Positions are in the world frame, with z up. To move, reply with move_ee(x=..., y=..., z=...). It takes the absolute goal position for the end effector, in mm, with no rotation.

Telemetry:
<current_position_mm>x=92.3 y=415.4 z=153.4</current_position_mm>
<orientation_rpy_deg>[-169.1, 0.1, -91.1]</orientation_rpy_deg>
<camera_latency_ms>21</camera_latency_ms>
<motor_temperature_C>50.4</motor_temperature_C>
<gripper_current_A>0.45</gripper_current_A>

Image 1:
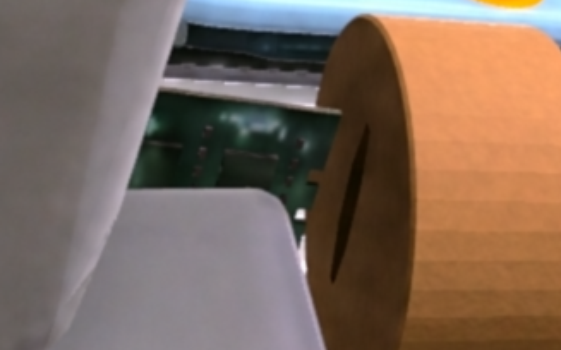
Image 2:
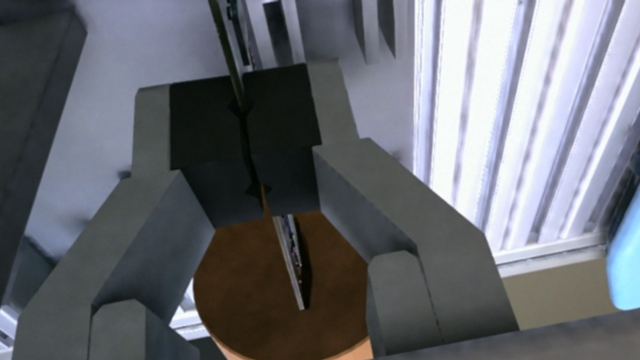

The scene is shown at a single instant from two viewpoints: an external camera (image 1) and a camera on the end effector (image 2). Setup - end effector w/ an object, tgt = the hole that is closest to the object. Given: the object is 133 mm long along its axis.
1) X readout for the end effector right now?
92.3 mm

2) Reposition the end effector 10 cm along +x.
move_ee(x=192.3, y=415.4, z=153.4)
